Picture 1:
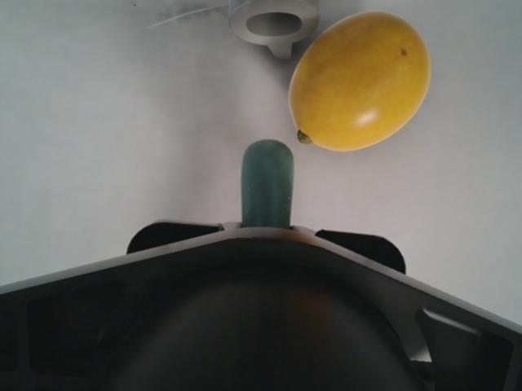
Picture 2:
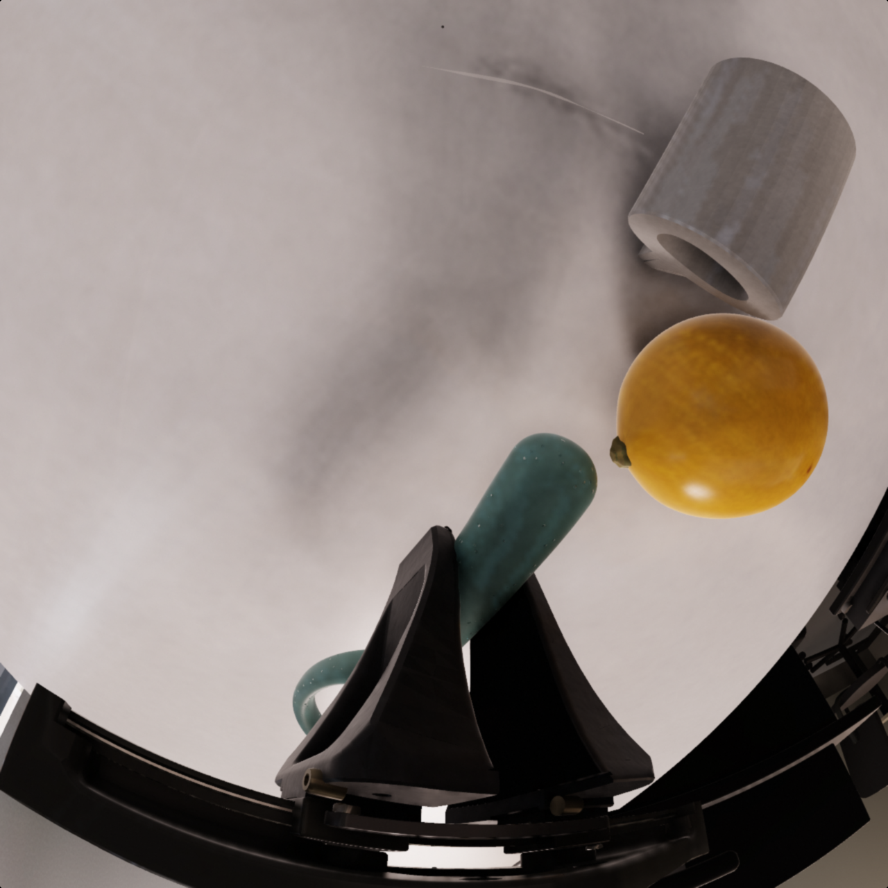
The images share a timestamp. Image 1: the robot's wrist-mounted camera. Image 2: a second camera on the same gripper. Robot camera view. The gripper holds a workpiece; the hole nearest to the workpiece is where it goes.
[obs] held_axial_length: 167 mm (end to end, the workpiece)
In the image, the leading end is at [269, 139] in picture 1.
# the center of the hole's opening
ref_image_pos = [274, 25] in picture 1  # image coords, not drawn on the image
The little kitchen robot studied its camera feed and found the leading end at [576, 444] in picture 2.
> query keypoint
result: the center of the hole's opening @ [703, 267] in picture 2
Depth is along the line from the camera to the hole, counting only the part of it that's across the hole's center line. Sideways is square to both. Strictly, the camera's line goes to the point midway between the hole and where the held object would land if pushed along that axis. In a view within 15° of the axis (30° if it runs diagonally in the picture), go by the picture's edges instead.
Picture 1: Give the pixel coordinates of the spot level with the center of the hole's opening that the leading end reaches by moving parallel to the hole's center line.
[269, 27]

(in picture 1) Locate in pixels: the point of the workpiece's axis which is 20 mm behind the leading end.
[267, 182]

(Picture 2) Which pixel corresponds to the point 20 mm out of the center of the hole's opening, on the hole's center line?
[660, 340]

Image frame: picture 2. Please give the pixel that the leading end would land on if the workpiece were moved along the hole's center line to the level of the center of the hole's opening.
[692, 261]

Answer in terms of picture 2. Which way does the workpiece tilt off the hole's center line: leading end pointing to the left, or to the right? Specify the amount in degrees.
1° right

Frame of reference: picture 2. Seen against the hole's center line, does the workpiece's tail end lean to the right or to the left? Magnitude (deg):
1° left

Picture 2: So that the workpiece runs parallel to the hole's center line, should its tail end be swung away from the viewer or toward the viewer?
away

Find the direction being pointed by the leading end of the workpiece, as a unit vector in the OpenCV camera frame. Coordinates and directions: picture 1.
[0.06, -1.00, 0.03]

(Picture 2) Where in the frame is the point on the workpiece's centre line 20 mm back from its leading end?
[528, 507]

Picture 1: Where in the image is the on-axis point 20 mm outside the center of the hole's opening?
[274, 69]

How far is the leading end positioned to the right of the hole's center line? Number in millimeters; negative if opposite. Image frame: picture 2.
-3.0

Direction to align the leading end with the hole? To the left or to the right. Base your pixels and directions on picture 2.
right
